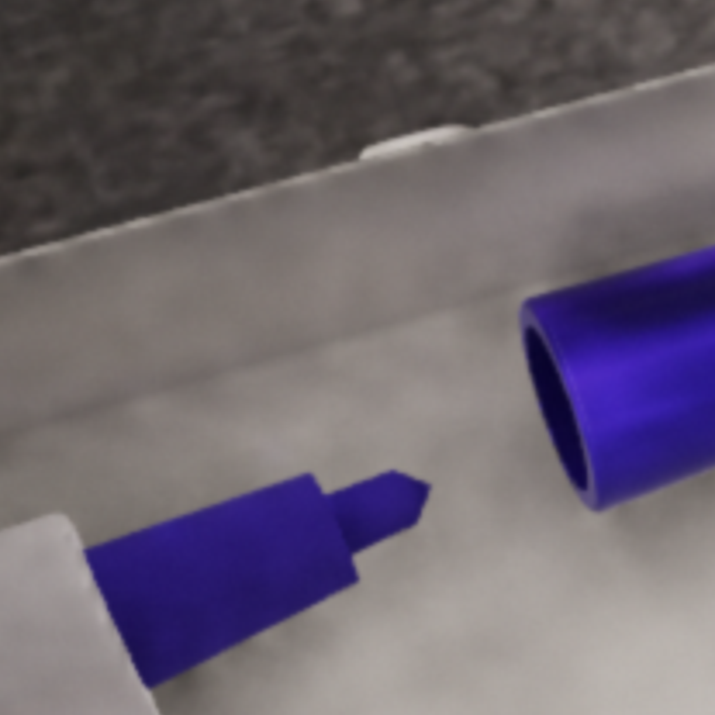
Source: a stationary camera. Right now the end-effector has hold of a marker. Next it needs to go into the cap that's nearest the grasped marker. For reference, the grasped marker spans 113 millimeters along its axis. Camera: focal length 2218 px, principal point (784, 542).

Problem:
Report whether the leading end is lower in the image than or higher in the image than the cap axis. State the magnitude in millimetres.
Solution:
Lower, 2.2 mm
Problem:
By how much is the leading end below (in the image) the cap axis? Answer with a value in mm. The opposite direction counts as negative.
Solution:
+2.2
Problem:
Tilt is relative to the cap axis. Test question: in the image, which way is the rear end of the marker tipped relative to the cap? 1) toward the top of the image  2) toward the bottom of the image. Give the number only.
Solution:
2
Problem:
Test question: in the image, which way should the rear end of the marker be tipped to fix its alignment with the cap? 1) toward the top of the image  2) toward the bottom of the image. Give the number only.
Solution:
1
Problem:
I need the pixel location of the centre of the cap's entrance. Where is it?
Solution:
(556, 408)
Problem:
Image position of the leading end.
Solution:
(432, 485)
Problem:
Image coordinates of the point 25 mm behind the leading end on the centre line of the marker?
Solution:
(70, 640)
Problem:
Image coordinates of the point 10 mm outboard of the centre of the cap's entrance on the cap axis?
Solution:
(415, 455)
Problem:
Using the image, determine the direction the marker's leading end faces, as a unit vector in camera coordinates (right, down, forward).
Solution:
[0.88, -0.40, 0.25]
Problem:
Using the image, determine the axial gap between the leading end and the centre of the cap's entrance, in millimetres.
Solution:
9.7 mm
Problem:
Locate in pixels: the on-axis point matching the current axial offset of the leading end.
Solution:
(420, 453)
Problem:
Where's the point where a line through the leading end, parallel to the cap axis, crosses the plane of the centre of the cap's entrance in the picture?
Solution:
(569, 438)
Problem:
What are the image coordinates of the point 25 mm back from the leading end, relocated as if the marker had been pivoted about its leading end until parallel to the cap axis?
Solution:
(58, 611)
